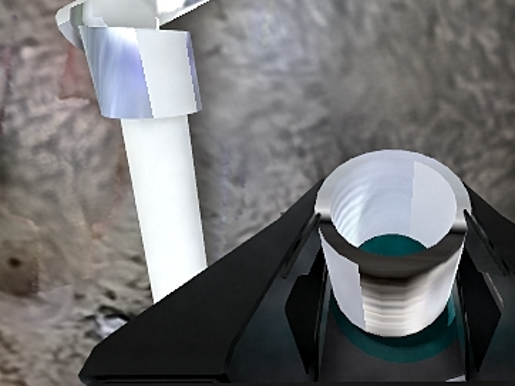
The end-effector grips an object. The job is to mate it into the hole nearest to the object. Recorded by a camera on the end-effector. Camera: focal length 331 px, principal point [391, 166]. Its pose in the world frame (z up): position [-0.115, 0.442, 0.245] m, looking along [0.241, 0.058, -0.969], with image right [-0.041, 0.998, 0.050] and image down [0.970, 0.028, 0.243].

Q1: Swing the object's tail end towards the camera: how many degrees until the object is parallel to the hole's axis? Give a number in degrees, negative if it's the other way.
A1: 0
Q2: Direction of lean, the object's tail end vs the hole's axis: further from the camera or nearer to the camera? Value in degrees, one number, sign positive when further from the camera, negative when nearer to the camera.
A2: 0
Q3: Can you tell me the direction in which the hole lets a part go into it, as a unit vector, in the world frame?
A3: [0.86, 0.00, -0.50]
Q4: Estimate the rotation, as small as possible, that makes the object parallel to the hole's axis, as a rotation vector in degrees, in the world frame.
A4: [-2, 1, -3]
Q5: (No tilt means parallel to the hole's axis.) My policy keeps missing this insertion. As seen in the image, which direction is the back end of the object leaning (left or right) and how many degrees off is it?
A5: Left, 3 degrees
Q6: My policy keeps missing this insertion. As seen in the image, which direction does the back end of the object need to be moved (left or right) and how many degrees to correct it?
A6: Right, 3 degrees
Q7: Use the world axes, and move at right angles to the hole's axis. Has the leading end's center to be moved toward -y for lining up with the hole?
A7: No
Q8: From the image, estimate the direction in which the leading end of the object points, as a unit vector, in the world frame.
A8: [0.87, 0.05, -0.49]
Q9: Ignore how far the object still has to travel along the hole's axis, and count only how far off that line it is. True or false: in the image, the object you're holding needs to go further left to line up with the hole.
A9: False
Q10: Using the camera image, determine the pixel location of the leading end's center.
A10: [392, 274]
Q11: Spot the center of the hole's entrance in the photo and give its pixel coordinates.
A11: [400, 283]
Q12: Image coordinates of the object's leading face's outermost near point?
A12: [382, 336]
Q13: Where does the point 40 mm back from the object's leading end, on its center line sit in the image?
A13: [393, 204]
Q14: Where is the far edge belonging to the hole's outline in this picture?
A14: [407, 233]
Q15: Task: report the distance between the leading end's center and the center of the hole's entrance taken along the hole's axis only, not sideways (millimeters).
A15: 6.6 mm
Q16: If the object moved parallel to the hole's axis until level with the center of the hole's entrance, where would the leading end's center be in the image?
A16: [391, 282]
